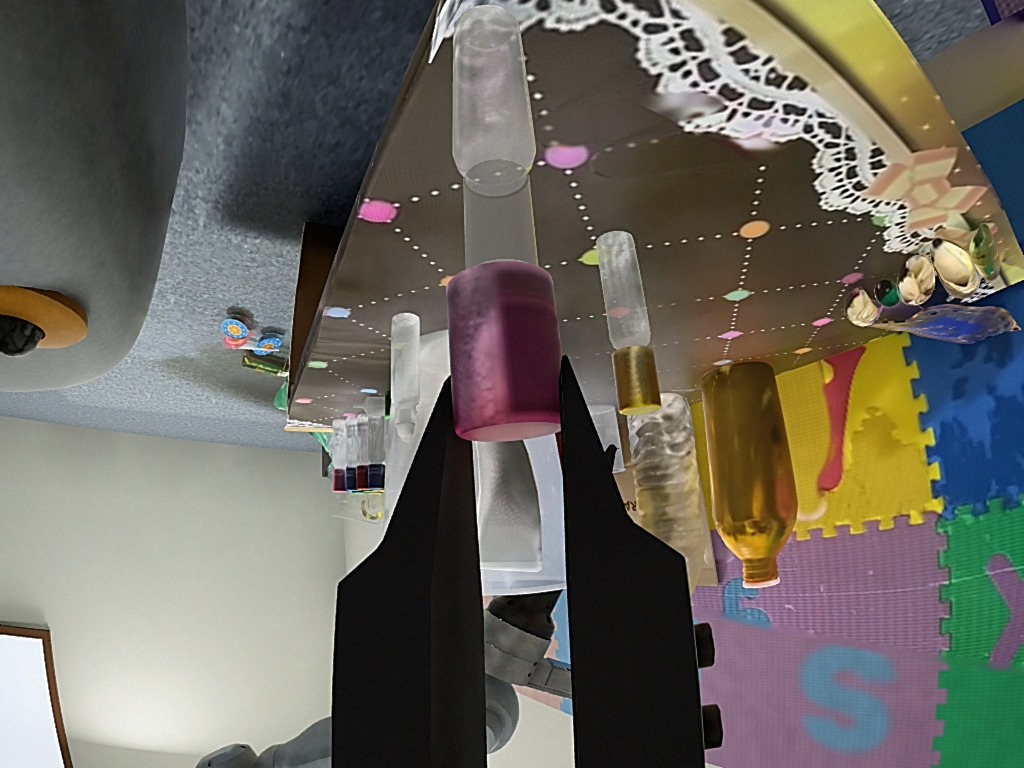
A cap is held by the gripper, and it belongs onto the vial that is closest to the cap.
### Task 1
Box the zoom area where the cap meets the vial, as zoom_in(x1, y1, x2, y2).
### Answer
zoom_in(360, 160, 660, 460)
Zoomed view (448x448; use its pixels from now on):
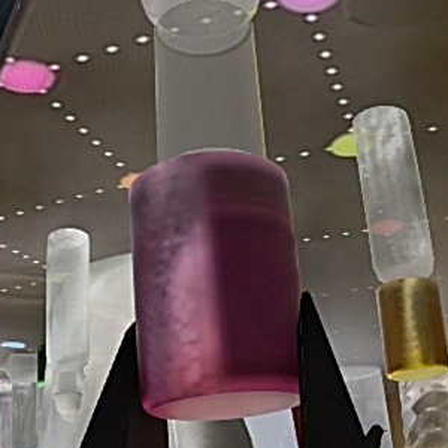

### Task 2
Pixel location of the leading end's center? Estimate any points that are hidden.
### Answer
(208, 188)

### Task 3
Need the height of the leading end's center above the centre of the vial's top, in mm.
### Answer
4 mm

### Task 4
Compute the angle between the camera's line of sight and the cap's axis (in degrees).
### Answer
63°

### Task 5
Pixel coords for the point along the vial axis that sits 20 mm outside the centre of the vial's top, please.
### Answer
(223, 342)

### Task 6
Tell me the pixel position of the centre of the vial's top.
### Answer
(212, 174)

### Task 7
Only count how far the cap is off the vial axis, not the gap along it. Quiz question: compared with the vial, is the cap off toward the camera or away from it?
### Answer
Toward it

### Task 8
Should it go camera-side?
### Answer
No.

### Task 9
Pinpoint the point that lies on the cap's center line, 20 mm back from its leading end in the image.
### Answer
(225, 372)

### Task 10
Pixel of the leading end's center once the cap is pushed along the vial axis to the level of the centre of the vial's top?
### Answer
(206, 151)

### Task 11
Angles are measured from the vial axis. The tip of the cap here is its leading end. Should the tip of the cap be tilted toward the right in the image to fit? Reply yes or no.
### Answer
yes

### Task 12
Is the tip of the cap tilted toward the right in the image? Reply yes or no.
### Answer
no

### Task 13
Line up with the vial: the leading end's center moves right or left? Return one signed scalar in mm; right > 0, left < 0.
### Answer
1

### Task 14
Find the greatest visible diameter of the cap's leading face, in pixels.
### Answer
158 px

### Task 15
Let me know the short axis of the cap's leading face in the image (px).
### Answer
71 px

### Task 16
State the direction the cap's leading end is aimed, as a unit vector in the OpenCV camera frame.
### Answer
[-0.09, -0.96, 0.27]

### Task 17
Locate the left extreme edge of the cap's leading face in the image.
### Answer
(129, 195)

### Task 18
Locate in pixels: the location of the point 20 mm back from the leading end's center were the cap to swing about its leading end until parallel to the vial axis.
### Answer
(219, 373)
